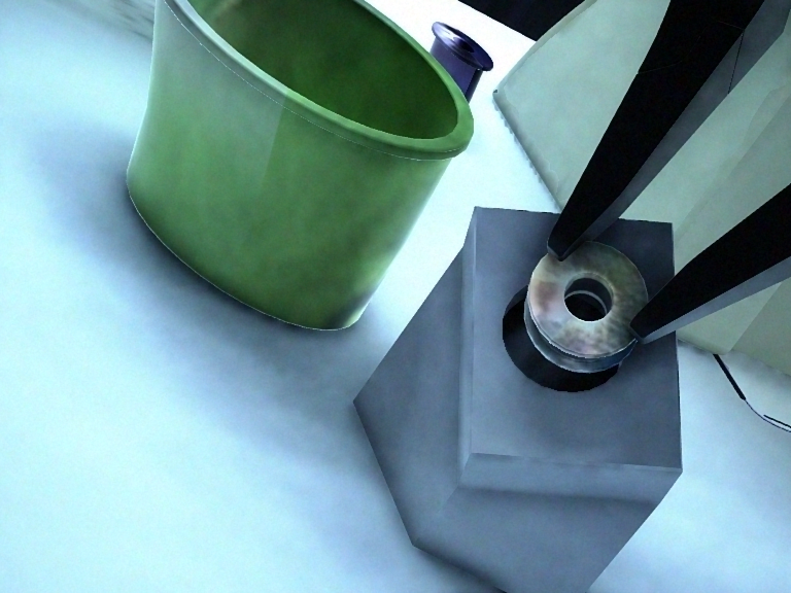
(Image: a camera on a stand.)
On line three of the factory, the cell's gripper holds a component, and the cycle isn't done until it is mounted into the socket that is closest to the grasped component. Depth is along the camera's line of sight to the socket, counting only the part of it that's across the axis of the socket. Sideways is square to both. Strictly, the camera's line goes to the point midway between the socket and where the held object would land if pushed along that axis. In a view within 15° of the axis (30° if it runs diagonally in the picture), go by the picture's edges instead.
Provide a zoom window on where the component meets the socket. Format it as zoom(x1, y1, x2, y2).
zoom(380, 140, 690, 450)
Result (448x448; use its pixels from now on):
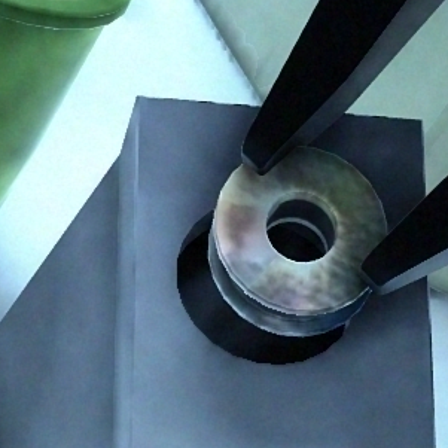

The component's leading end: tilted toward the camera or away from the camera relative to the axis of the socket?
Away

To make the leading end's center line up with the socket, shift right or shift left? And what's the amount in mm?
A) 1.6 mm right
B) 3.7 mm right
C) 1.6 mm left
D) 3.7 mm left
C

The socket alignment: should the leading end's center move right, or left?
Left

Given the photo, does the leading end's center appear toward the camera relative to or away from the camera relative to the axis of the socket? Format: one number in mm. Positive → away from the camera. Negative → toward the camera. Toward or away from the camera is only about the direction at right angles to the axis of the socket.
2.4

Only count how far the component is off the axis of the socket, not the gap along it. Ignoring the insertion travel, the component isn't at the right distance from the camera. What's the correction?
Bring it closer to the camera.
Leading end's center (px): (291, 254)
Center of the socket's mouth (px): (267, 280)
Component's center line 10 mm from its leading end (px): (307, 231)
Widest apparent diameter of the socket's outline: 186 px
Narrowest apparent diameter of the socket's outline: 161 px
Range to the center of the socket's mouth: 31.6 cm
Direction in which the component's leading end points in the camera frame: [-0.09, 0.31, 0.95]
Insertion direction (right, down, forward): [-0.10, 0.44, 0.89]
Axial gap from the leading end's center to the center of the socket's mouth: 4.8 mm
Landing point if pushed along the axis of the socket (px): (284, 270)
